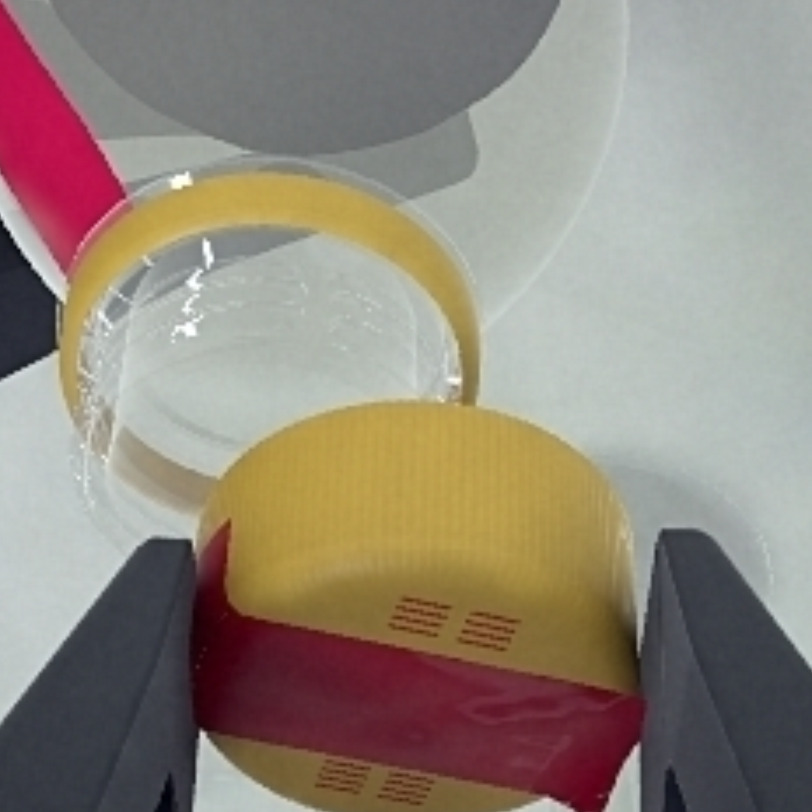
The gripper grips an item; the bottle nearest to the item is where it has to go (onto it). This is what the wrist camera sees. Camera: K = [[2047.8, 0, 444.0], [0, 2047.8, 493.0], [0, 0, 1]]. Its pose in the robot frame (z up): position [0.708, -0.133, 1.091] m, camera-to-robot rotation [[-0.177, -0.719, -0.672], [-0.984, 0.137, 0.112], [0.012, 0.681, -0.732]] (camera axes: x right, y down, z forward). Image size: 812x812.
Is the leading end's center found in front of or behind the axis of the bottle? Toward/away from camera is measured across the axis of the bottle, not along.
behind

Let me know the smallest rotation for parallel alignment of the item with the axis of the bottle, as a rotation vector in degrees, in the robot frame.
[1, 4, 0]
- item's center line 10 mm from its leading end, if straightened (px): (414, 664)
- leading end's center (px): (414, 555)

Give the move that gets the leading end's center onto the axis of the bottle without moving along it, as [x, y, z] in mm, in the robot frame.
[3.7, 10.0, 0.0]

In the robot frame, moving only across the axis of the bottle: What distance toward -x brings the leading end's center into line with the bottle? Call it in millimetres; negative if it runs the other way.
-3.7

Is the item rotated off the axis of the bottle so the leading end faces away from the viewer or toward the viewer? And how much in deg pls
4° toward

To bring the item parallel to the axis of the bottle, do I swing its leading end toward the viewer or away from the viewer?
away
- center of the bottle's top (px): (263, 489)
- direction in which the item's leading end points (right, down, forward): [0.00, -0.73, 0.69]
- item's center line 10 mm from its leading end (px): (412, 671)

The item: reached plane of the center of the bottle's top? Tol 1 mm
no
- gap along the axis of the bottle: 4.7 mm
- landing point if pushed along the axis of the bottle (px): (414, 508)
